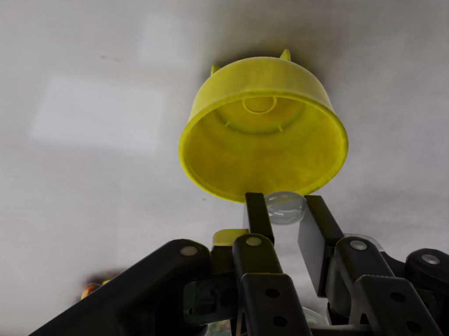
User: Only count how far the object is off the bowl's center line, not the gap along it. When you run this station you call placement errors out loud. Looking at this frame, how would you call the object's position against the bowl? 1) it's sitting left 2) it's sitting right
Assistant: 2

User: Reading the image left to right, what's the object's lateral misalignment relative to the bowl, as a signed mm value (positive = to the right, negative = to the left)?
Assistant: +6.2 mm

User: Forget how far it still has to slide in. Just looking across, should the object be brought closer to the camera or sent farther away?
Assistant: closer

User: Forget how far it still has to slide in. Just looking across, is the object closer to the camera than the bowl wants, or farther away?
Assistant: farther away

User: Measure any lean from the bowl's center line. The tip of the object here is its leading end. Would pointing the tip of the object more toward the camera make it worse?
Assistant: Yes

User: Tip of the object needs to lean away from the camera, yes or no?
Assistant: Yes

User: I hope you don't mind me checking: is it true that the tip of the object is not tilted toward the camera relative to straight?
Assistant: No
